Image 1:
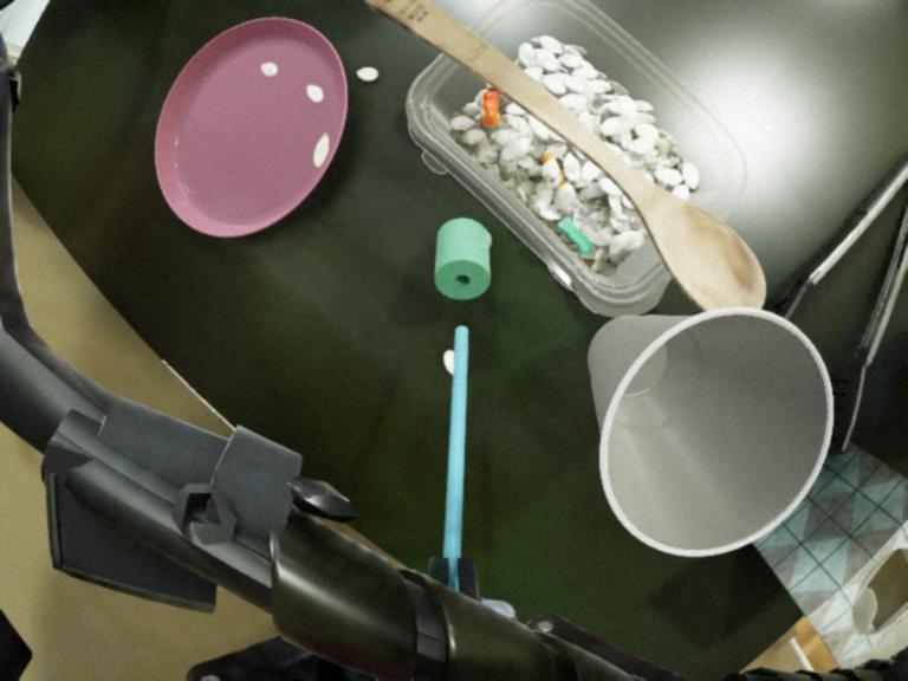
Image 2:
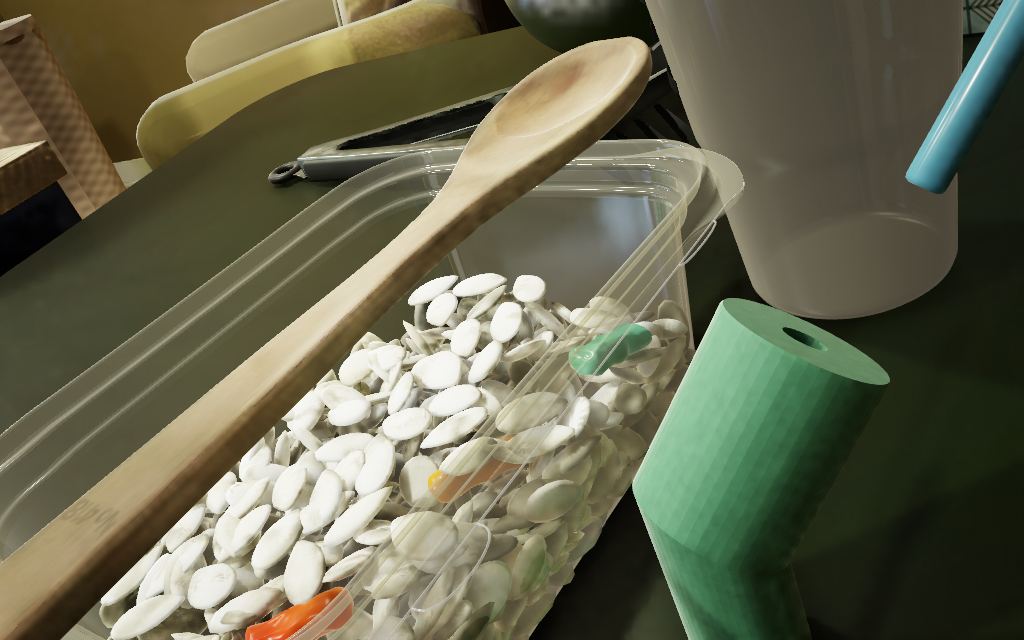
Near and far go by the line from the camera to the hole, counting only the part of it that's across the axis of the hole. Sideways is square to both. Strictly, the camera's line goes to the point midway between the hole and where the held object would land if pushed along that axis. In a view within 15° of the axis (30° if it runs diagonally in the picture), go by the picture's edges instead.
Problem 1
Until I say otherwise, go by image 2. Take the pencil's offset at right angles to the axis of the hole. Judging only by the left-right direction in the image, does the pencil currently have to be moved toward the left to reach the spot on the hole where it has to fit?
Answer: Yes
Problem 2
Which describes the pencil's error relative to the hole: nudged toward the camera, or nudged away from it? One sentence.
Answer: It's nudged away from the camera.
